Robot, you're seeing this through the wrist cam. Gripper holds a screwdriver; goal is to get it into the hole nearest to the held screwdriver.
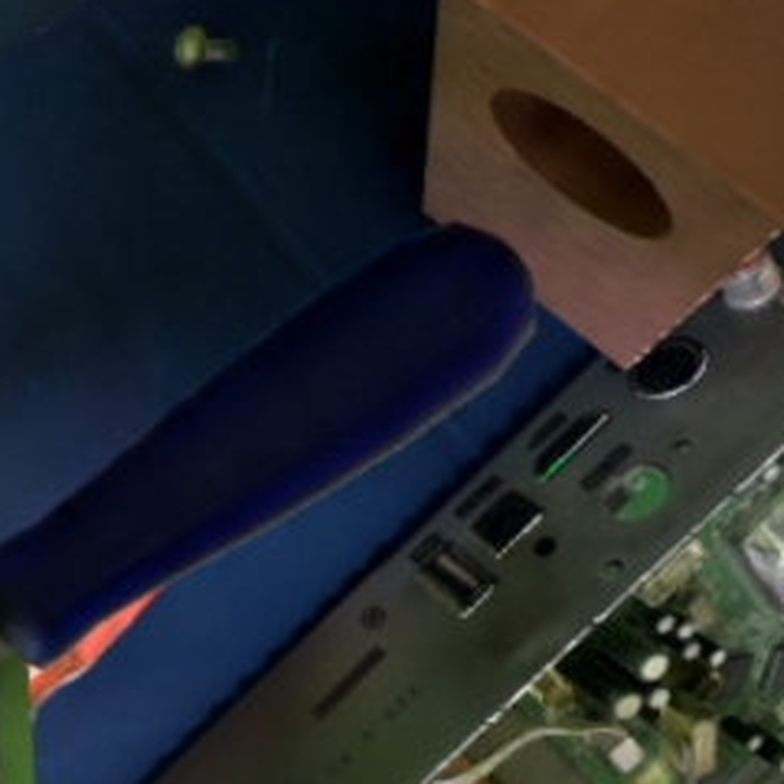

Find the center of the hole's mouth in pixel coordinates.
(578, 165)
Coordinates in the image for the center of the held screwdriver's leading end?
(513, 262)
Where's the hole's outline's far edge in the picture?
(556, 190)
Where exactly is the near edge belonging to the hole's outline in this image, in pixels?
(604, 136)
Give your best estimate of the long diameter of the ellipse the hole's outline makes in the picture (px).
226
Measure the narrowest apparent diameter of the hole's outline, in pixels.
72
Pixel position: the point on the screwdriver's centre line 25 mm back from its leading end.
(320, 396)
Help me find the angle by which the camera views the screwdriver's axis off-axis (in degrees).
76
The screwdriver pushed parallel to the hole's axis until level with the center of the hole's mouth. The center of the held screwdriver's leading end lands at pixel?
(591, 176)
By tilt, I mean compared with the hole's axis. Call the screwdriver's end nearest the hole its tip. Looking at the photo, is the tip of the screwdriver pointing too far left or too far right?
It's pointing too far right.
